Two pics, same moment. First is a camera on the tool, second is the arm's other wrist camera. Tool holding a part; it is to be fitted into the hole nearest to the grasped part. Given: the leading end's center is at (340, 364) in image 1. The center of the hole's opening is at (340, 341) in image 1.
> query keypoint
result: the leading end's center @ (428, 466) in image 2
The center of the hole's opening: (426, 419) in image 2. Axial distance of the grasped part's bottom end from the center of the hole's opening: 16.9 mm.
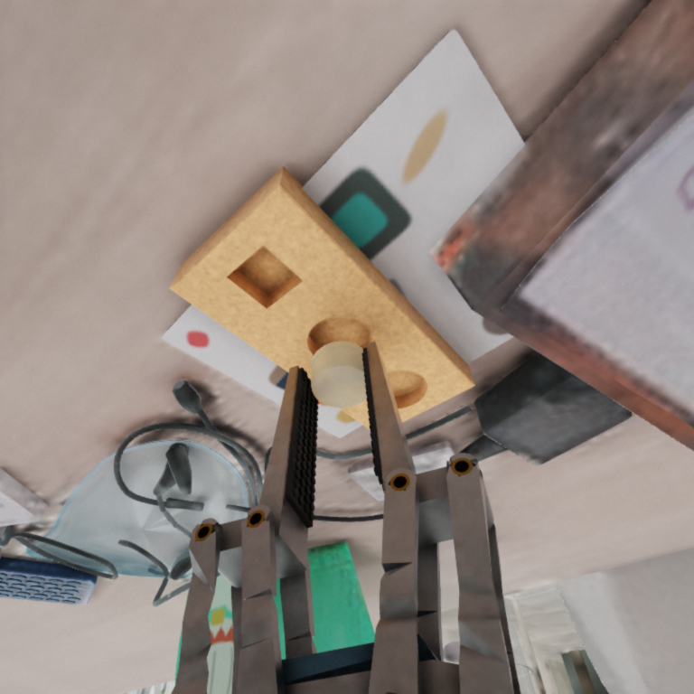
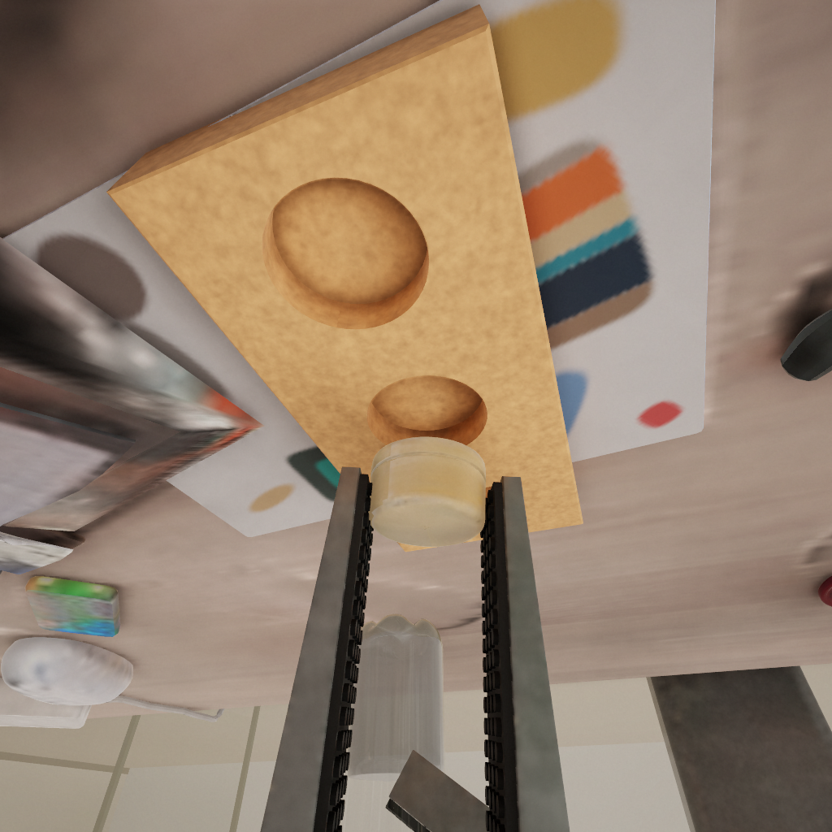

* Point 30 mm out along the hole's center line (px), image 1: (341, 384)
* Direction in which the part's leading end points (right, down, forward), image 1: [-0.05, -0.60, 0.80]
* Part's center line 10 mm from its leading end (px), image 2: (427, 500)
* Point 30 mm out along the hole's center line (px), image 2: (428, 509)
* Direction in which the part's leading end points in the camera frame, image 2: [0.05, -0.81, 0.59]
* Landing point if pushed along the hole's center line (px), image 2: (427, 419)
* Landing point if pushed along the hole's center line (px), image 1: (339, 342)
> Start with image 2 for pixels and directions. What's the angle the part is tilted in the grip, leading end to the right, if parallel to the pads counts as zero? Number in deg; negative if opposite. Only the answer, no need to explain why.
0
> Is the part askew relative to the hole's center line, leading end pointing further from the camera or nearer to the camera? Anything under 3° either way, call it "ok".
Nearer
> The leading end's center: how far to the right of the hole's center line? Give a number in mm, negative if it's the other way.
0.2
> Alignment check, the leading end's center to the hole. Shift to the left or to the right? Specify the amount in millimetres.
0.2 mm left
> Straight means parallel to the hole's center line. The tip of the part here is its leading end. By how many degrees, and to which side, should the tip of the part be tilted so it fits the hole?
3° to the left
